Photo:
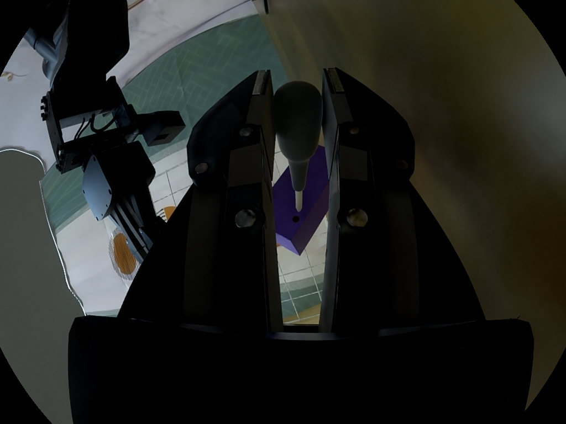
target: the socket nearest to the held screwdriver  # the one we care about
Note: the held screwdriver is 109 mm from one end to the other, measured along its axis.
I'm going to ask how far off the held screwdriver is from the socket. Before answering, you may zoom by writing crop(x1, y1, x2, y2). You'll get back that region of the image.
crop(260, 160, 360, 260)
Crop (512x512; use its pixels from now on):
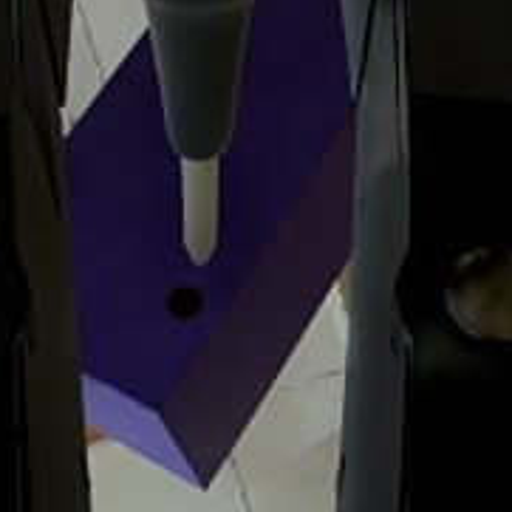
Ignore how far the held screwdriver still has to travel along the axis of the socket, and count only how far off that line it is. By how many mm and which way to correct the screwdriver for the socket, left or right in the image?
4.8 mm left
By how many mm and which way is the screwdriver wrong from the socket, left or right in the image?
4.8 mm right
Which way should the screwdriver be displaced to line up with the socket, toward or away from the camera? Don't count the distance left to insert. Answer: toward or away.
toward
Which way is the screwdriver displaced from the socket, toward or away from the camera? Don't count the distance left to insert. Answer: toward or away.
away
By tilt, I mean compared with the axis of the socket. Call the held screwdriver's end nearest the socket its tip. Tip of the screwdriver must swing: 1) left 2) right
2
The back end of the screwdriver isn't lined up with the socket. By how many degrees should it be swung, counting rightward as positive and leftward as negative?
-9°
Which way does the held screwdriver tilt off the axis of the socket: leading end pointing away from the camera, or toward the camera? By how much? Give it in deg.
away, 5 degrees
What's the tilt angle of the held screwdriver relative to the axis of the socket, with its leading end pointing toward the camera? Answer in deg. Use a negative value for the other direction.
-5
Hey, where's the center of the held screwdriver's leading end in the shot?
[200, 258]
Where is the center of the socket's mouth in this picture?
[184, 302]
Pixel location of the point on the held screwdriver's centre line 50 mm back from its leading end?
[199, 66]
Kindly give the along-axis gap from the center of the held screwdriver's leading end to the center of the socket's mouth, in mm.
1.7 mm
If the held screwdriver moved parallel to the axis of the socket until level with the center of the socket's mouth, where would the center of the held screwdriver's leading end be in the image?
[202, 263]
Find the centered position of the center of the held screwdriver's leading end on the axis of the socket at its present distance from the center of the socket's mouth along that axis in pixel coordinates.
[182, 297]
